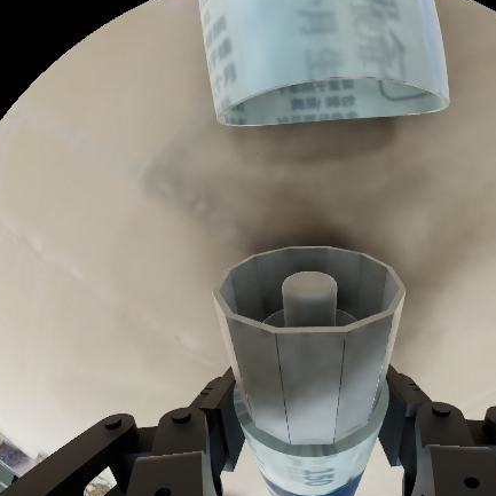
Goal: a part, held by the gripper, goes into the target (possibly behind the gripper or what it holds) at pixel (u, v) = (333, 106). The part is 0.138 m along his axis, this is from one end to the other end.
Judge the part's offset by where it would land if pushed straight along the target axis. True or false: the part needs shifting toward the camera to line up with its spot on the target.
False

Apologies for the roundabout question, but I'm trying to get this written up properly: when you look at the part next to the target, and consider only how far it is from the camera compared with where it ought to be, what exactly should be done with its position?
Move it farther from the camera

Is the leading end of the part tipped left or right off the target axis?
Right

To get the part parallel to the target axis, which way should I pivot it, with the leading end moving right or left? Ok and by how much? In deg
Left, 6.2°

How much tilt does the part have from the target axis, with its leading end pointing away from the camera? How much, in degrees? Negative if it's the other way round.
-0.3

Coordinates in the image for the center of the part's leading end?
(309, 275)

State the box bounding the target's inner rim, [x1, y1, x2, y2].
[224, 78, 442, 125]

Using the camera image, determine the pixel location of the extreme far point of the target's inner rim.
(328, 119)

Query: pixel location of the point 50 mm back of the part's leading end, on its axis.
(311, 414)

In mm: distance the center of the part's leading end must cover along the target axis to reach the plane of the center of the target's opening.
36.1 mm

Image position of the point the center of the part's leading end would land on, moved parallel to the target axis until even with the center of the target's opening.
(284, 102)

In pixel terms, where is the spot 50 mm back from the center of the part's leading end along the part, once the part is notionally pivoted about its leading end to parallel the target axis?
(327, 414)

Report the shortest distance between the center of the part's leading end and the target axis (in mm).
13.2 mm
